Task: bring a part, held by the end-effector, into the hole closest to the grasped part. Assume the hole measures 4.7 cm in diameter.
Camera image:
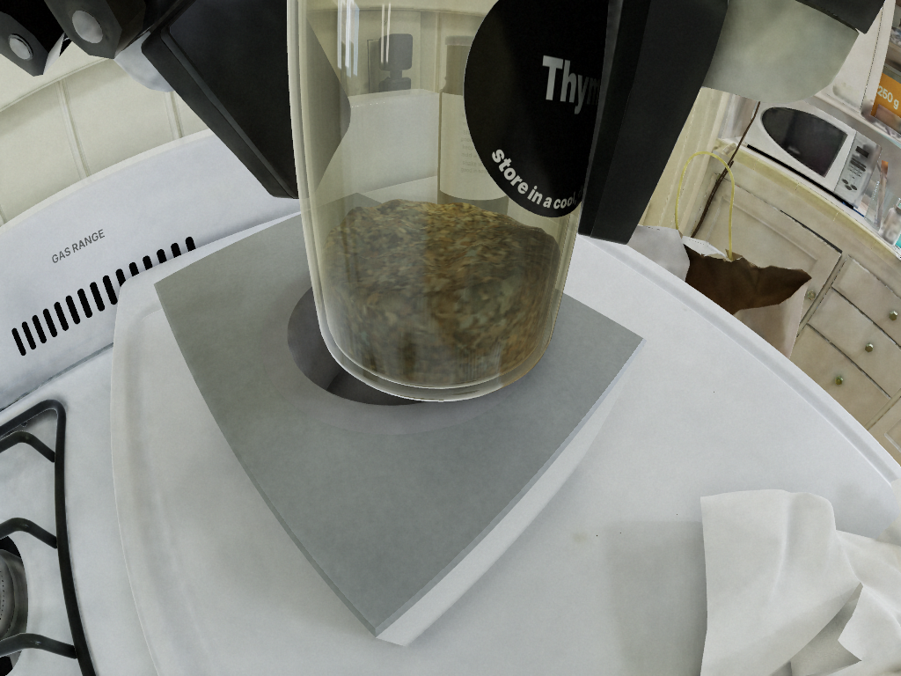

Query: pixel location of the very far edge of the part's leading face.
(431, 275)
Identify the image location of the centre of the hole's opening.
(398, 313)
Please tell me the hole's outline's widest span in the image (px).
224 px
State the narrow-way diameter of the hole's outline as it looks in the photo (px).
150 px
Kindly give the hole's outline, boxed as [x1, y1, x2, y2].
[287, 254, 511, 405]
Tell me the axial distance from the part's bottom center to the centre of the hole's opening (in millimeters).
2 mm
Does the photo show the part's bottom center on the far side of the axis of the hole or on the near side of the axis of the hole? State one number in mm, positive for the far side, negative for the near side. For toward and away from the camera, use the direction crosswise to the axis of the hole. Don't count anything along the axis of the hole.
-6
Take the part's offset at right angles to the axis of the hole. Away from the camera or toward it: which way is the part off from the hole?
toward
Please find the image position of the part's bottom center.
(436, 328)
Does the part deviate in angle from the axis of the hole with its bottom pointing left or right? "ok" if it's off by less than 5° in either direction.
ok
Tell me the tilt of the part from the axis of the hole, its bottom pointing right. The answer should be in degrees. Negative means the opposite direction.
-1
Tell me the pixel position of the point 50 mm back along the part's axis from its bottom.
(447, 44)
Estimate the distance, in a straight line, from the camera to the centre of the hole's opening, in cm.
8.1 cm
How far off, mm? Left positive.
-7 mm
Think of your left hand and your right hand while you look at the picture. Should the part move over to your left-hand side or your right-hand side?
It should move over to the left-hand side.
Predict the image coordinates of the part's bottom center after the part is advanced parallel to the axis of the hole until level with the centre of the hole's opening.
(436, 333)
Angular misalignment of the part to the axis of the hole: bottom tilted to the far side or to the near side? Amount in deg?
near side, 4°
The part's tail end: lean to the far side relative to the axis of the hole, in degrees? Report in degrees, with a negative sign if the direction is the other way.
4
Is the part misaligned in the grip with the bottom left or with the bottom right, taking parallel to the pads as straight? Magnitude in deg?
left, 1°
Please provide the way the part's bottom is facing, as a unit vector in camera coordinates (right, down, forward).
[-0.05, 0.77, 0.63]
